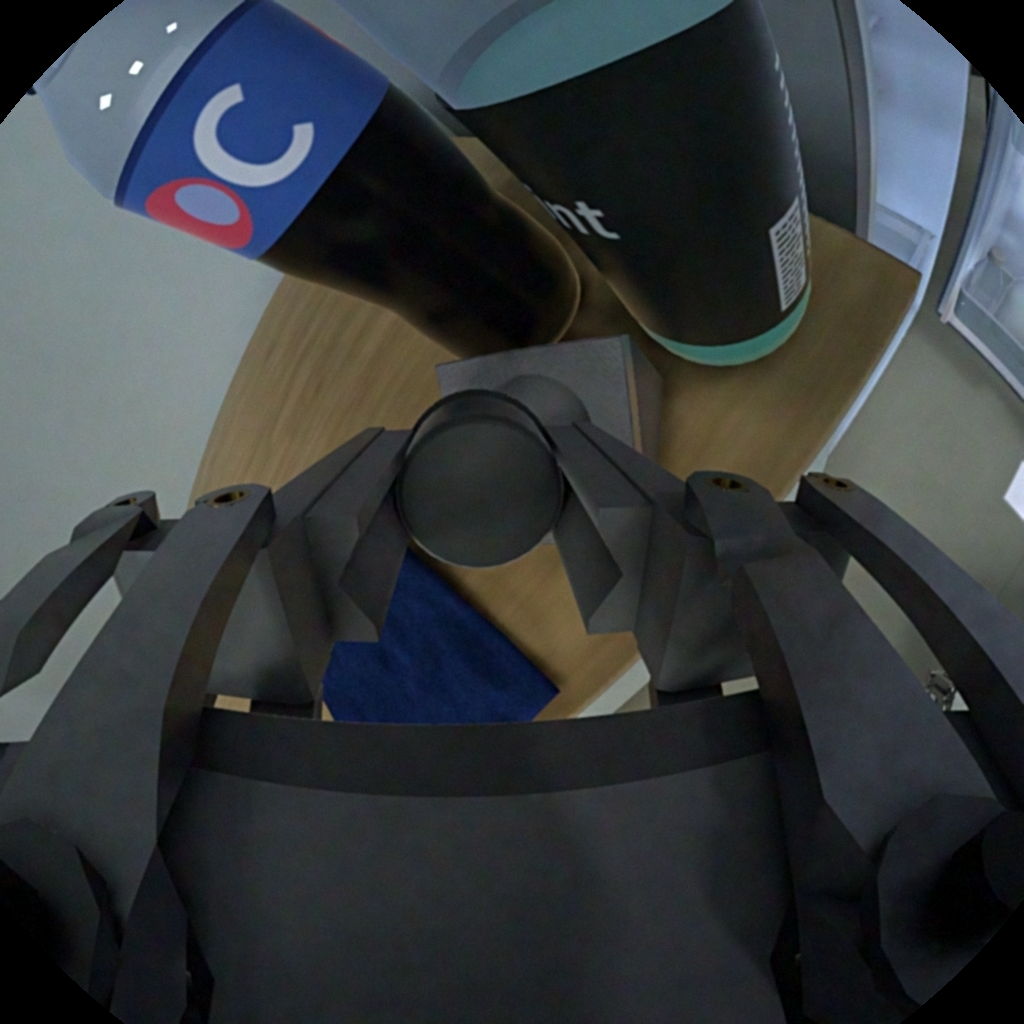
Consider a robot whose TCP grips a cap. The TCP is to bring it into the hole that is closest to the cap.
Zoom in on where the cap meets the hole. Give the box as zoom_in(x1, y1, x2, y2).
zoom_in(350, 260, 690, 600)
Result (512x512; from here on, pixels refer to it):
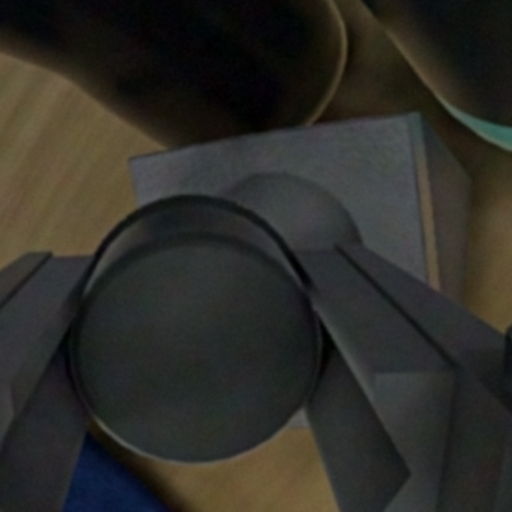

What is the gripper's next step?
Swing the cap's tail end 23 degrees to the left, pivoting on its leading end. Move the cap 5.3 mm to the right. Then guide it straight in.
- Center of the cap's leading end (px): (193, 304)
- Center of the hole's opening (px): (274, 263)
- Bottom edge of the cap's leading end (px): (196, 404)
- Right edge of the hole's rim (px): (366, 272)
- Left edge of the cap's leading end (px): (82, 307)
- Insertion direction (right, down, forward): [0.31, -0.39, 0.86]
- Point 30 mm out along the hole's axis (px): (225, 304)
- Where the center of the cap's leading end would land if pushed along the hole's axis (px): (250, 260)
